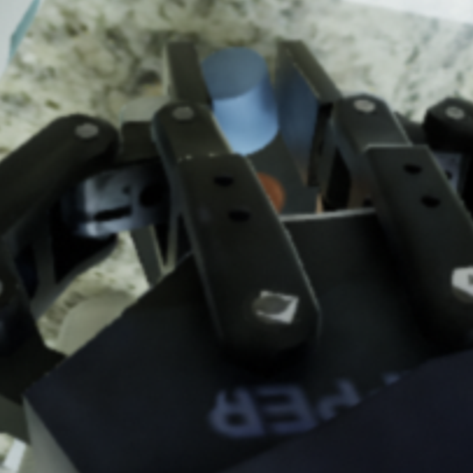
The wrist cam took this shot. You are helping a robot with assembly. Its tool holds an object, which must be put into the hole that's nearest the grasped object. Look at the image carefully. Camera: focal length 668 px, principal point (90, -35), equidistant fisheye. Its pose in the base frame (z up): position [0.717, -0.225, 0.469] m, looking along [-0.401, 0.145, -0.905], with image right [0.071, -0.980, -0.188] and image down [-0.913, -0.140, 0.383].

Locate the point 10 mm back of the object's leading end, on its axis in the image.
(234, 100)

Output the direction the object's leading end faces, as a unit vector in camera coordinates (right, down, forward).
[0.32, 0.83, 0.46]

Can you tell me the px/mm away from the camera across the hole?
2.4

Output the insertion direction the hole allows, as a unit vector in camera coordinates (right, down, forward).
[0.28, 0.90, 0.32]

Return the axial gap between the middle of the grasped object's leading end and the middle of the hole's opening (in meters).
0.0171 m

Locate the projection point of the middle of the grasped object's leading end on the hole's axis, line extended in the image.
(230, 153)

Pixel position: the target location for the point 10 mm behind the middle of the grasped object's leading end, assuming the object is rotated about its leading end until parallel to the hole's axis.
(235, 96)

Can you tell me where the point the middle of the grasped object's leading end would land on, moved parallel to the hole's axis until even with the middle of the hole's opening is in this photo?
(252, 174)

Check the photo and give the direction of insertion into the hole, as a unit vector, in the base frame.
[-0.93, -0.36, 0.00]

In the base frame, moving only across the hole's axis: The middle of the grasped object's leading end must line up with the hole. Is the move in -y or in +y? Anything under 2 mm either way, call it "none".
+y

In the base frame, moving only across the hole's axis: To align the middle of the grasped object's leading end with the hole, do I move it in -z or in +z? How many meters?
+z, 0.0108 m

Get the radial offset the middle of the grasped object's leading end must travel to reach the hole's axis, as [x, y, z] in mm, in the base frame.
[-1.1, 2.8, 10.8]

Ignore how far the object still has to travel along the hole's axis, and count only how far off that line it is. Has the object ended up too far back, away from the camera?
Yes

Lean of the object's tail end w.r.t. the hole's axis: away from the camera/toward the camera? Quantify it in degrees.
toward, 8.9°

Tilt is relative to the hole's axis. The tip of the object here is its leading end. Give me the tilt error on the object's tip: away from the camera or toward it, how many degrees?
Away from the camera, 8.9°

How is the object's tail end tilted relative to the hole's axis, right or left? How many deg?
left, 1.6°

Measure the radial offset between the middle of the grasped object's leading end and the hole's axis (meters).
0.0113 m
